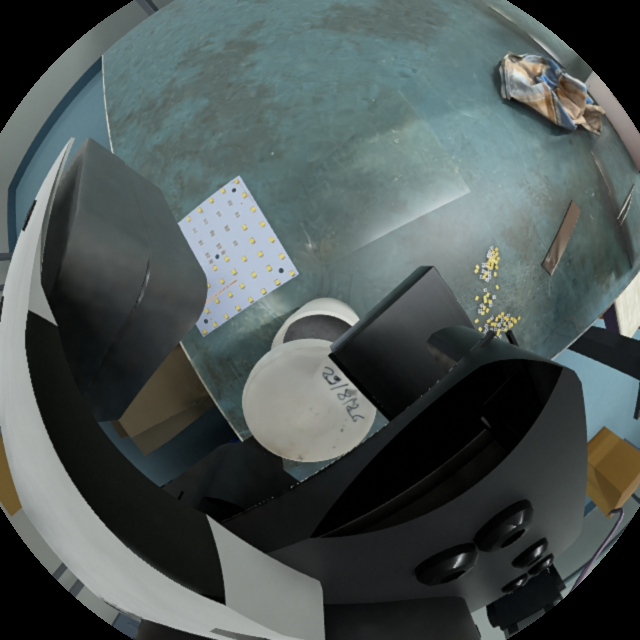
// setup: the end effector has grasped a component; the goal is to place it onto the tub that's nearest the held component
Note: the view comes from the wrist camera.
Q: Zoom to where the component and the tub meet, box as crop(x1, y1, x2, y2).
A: crop(230, 270, 470, 510)
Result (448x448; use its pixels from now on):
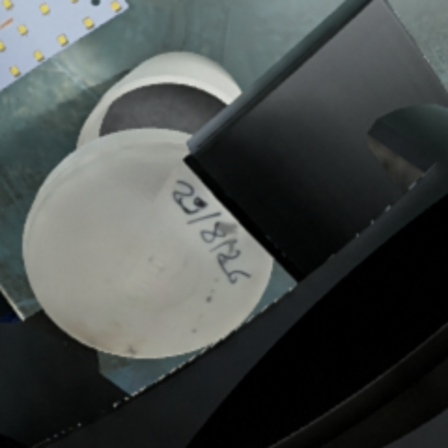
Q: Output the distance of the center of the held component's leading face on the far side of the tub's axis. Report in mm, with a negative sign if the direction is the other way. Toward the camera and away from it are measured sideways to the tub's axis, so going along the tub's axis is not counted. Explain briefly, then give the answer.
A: Leading end at [148, 238], tub at [168, 171]
Gap along the axis ≈ 11.6 mm
Pushed straight on, it lands at [152, 220]
Its miss has a component of 51.8 px away from the camera
Scale that way ≈ 3.25 px/mm
Offset = 51.8 / 3.25 = 15.9 mm
So: 15.9
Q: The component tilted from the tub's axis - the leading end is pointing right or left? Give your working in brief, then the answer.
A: Leading end at [148, 238]
10 mm back along its center line: [149, 259]
If it were straight, that would be at [144, 257]
The difference has a component of 6.2 px right
At about 4.07 px/mm, that's 6.2 / 4.07 = 1.5 mm
Its tail end leans asin(1.5 / 10) = 9° that way, so its leading end points left
So: left
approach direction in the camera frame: [0.07, -0.17, 0.98]
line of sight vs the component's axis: 31°
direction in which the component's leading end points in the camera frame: [-0.07, -0.23, 0.97]
